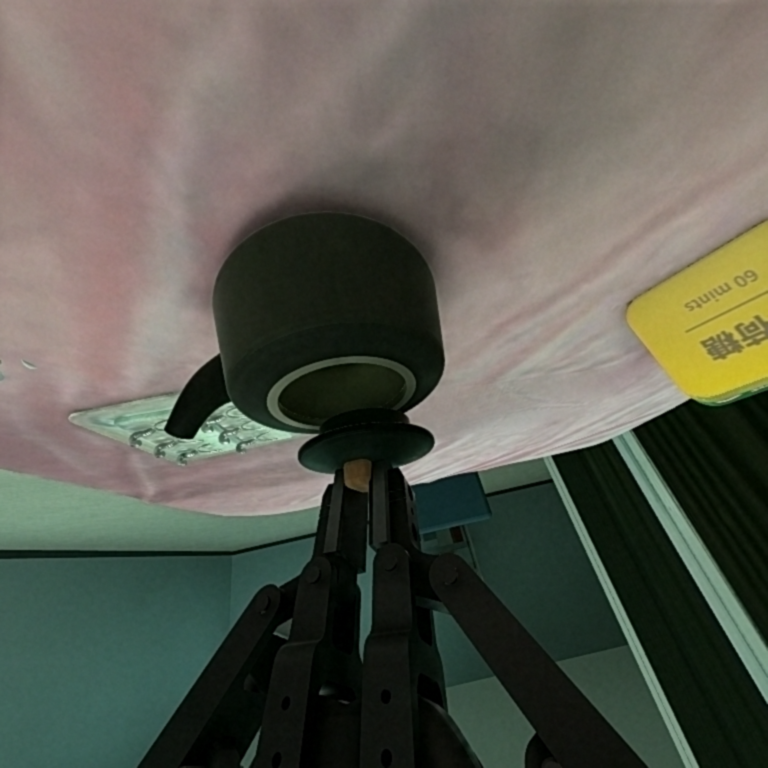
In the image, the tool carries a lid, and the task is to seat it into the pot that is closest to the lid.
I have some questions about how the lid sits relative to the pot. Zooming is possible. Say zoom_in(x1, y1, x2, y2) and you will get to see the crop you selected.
zoom_in(230, 300, 460, 530)
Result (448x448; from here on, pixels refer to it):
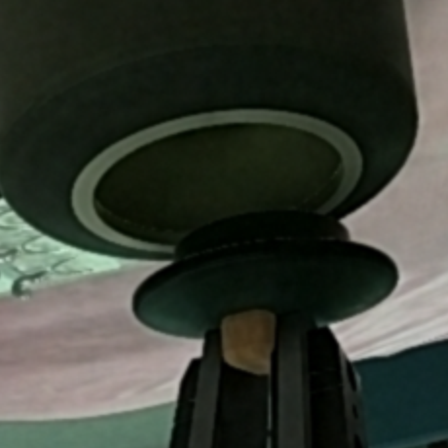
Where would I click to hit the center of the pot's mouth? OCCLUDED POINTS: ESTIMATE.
(223, 194)
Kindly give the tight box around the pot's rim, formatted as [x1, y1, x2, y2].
[92, 123, 344, 246]
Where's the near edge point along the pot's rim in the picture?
(208, 125)
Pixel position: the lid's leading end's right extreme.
(349, 238)
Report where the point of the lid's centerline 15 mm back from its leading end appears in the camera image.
(269, 310)
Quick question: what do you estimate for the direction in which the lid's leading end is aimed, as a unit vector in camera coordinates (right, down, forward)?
[-0.13, -0.86, 0.50]
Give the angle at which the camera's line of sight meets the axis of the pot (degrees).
62
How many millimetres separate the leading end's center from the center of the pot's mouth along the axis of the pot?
3.1 mm
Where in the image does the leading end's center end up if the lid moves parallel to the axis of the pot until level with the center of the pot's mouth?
(260, 237)
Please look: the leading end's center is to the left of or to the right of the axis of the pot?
right
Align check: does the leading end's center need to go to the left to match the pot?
yes
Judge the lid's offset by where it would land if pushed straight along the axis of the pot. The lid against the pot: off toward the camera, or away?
away
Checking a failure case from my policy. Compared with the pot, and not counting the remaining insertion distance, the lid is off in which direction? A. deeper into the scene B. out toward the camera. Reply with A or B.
A
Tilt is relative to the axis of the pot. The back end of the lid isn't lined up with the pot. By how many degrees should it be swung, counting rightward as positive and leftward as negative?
+4°
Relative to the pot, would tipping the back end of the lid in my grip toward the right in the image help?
Yes
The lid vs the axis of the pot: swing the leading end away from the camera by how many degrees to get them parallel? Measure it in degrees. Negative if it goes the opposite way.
0
